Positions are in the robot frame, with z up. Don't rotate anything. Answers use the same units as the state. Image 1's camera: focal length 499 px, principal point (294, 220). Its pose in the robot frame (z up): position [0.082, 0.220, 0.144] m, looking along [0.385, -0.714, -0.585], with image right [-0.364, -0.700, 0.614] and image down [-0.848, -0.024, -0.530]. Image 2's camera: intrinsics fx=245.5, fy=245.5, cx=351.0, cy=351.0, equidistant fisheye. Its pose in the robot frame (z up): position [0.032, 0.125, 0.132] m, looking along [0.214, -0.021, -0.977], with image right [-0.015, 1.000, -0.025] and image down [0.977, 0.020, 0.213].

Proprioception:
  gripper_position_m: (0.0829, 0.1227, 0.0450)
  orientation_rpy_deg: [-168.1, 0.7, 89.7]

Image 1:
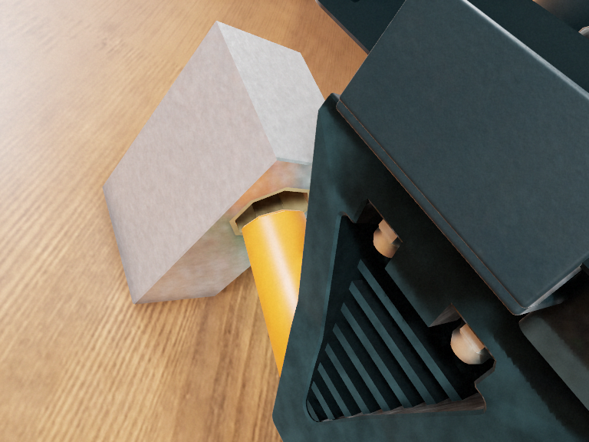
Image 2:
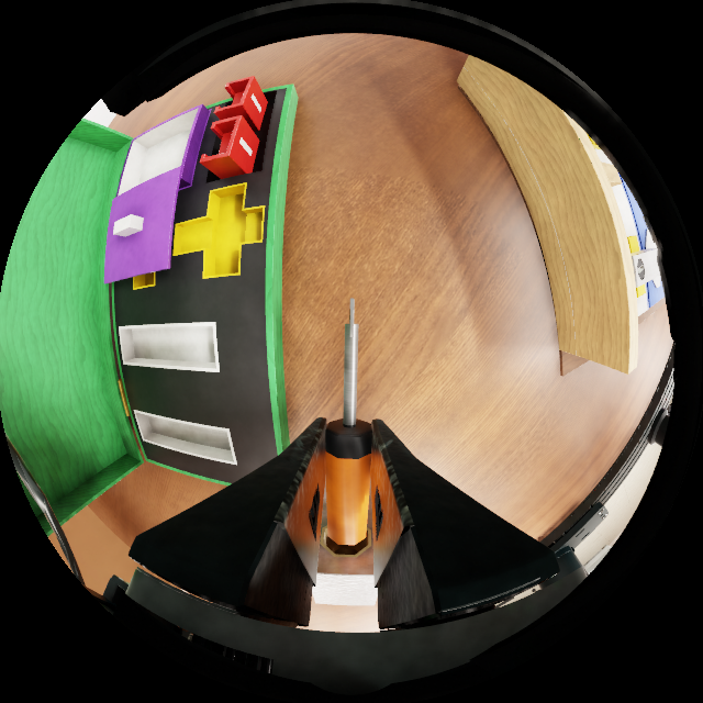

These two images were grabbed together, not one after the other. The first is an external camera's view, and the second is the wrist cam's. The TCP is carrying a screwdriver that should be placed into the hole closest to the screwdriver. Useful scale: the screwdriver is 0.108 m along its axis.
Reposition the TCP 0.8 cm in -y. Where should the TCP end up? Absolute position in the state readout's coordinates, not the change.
(0.0829, 0.1147, 0.0450)

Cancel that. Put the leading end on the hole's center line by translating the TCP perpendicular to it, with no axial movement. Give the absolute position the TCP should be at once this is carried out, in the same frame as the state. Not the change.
(0.0829, 0.1223, 0.0459)
